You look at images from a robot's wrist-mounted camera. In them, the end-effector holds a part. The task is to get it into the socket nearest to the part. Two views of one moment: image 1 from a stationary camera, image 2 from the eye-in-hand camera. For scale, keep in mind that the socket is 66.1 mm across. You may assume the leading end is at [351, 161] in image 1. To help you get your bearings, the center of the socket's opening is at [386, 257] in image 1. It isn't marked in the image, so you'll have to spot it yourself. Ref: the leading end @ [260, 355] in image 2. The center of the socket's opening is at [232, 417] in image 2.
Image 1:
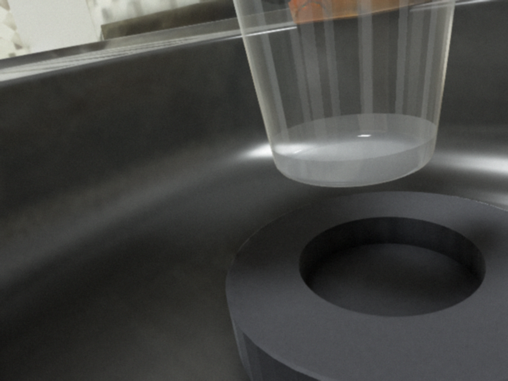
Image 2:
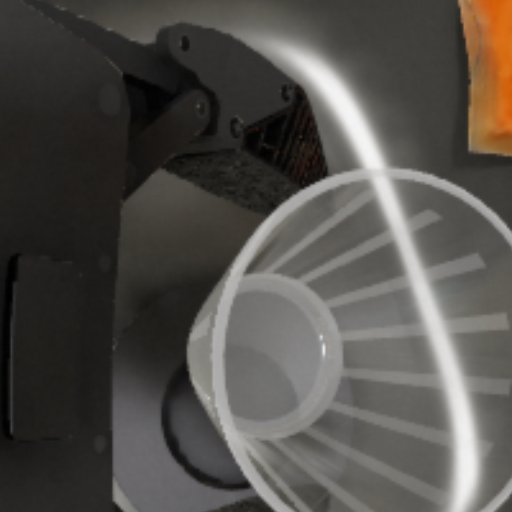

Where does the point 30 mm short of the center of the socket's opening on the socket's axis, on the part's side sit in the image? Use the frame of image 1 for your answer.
[382, 184]

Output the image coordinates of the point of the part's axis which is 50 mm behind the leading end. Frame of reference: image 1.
[343, 33]

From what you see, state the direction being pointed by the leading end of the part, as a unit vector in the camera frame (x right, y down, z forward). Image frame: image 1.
[0.15, 0.92, 0.37]

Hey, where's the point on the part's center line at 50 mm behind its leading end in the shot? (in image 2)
[298, 357]

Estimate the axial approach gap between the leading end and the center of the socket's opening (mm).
29.9 mm

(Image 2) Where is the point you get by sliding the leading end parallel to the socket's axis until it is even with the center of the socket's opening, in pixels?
[245, 354]

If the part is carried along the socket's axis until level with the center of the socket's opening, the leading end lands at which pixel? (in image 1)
[356, 224]

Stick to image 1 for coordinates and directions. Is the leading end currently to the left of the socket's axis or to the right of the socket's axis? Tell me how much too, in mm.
Left, 10.8 mm

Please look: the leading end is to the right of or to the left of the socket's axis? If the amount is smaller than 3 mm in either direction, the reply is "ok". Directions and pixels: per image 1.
Left

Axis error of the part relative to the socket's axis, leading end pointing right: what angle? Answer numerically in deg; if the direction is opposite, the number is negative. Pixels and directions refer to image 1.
-0.7

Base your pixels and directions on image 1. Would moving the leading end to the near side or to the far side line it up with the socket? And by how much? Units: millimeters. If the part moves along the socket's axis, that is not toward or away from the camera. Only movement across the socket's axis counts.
Near side, 26.9 mm

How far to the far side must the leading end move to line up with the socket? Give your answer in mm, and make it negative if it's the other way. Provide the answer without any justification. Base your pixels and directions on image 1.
-26.9
